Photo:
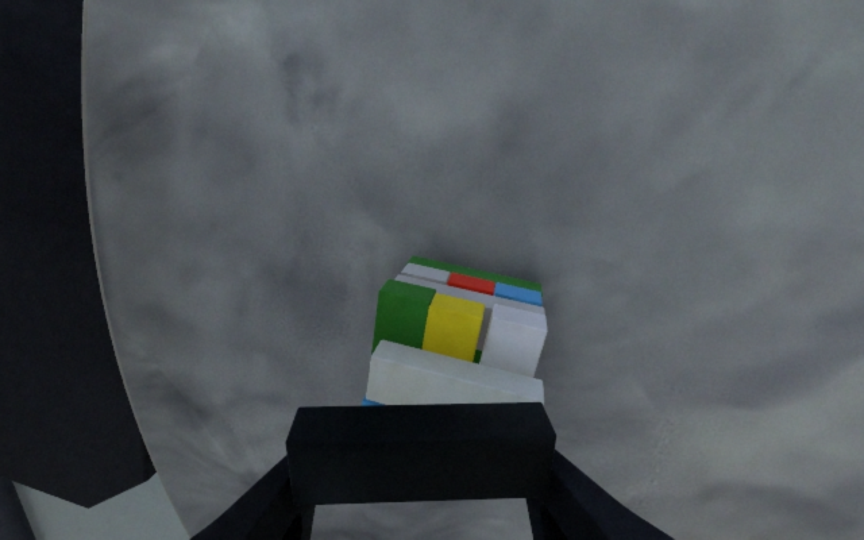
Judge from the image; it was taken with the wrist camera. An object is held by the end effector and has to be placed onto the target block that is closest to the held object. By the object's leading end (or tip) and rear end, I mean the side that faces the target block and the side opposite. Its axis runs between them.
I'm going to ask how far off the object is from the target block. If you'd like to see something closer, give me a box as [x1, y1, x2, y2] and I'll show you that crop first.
[200, 170, 570, 540]
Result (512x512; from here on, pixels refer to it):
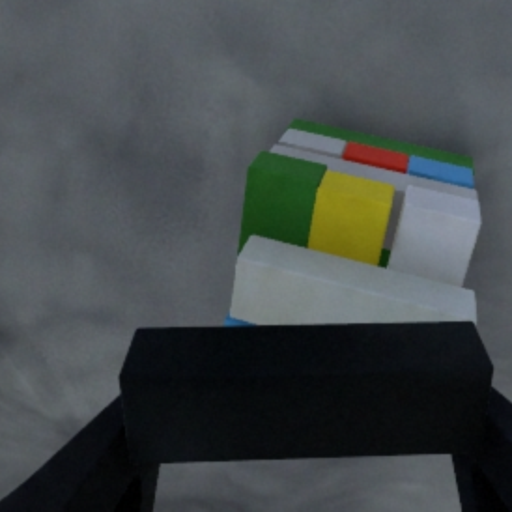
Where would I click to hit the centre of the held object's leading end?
(306, 365)
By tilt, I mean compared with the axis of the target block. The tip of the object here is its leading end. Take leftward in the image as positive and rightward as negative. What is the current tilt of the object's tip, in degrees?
14°
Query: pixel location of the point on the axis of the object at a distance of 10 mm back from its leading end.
(309, 416)
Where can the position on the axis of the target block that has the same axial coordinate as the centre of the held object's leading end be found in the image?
(309, 353)
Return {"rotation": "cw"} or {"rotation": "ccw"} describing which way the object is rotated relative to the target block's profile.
{"rotation": "ccw"}
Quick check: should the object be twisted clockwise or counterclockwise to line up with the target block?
clockwise
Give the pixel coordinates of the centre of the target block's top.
(348, 227)
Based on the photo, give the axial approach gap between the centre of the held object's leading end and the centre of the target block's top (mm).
40.1
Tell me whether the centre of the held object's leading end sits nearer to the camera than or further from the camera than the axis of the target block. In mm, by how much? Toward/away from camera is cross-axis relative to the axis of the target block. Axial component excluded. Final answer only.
2.3 mm further
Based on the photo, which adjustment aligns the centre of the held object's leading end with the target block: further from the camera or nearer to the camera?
Nearer
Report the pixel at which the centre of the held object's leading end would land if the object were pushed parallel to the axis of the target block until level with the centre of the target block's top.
(346, 236)
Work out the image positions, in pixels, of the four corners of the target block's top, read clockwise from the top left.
(316, 186), (393, 204), (379, 266), (305, 248)
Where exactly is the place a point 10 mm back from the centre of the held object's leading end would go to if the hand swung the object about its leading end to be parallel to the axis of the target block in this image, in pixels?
(291, 415)
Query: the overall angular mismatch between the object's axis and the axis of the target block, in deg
14
